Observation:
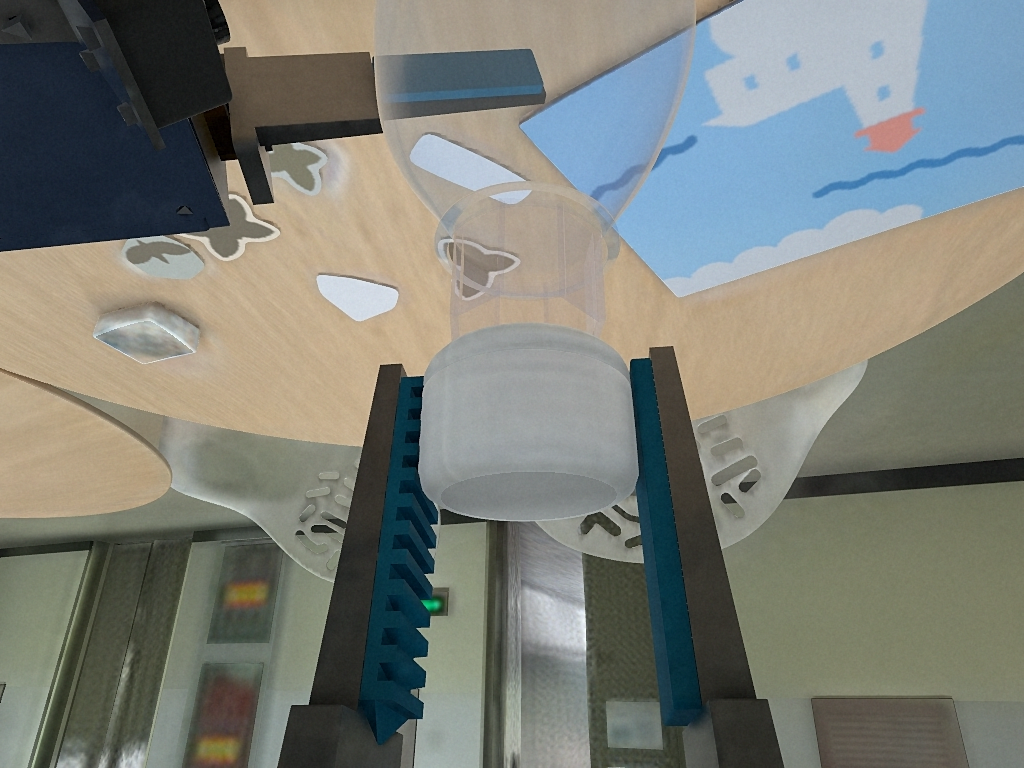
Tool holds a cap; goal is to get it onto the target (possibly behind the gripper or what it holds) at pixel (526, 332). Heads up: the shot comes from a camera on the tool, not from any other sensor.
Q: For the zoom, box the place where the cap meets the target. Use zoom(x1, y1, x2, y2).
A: zoom(310, 160, 710, 560)
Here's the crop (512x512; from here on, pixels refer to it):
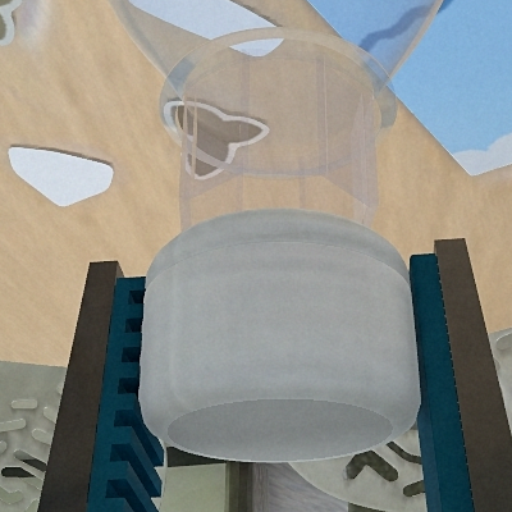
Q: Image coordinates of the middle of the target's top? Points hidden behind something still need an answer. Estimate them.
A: [276, 221]
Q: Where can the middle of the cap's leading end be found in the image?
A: [276, 266]
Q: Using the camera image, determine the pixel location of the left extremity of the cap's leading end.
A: [152, 268]
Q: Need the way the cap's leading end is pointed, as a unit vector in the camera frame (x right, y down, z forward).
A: [-0.01, -0.90, 0.43]
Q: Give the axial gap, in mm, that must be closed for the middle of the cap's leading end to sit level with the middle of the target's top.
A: 8 mm
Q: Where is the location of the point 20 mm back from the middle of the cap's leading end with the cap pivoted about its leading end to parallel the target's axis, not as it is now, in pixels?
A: [276, 419]
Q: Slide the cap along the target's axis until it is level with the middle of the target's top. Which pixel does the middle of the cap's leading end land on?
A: [276, 213]
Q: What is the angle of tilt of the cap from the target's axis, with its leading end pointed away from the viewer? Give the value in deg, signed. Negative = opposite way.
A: +1
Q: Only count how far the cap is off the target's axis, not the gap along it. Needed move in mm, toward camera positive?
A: -2 mm
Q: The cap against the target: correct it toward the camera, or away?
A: away
